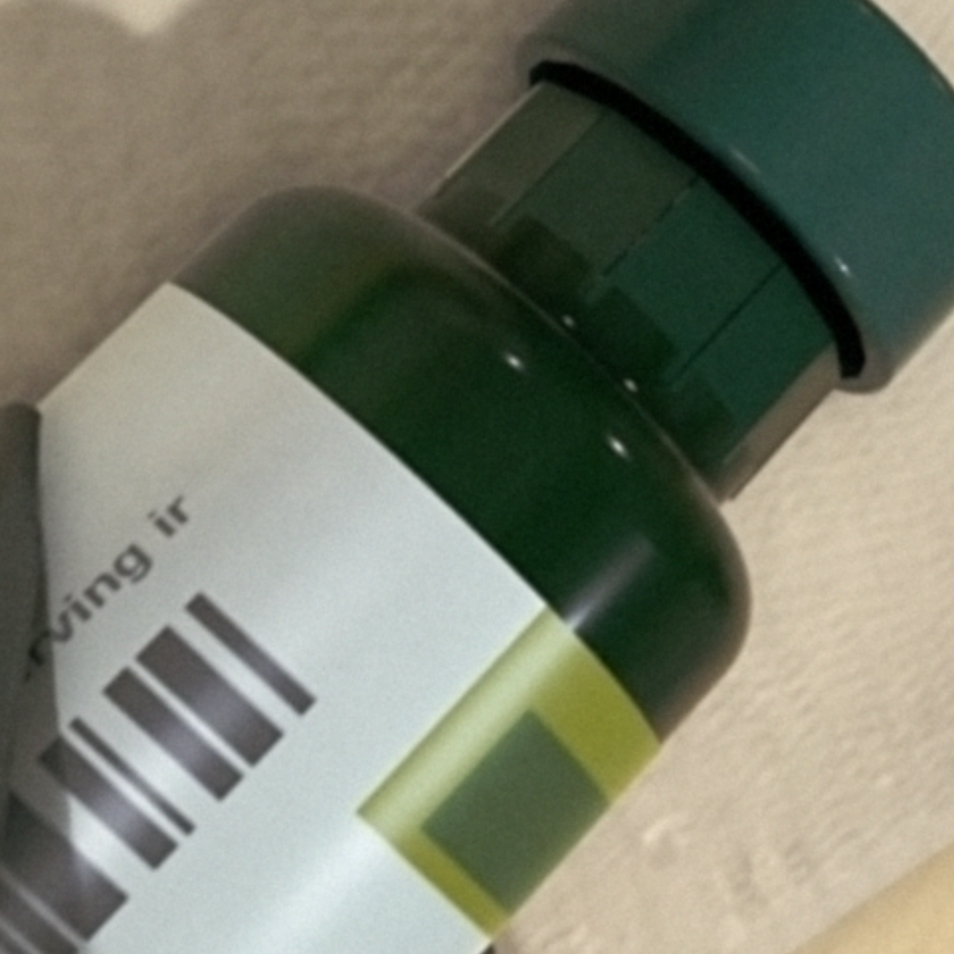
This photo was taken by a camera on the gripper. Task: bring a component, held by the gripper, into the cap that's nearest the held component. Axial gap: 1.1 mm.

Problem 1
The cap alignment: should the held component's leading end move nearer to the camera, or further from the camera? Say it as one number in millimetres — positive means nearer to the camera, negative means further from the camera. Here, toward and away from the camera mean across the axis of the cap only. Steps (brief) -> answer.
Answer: Leading end at (679, 239), cap at (693, 224)
Gap along the axis ≈ 1.1 mm
Pushed straight in, it lands at (688, 229)
Its miss has a component of 7.5 px further from the camera
Scale that way ≈ 3.34 px/mm
Offset = 7.5 / 3.34 = 2.2 mm
=> 2.2
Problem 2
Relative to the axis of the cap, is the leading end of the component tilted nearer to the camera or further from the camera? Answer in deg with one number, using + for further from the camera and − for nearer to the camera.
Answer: 1
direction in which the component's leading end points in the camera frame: [0.66, -0.71, 0.26]
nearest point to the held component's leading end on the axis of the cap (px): (684, 234)
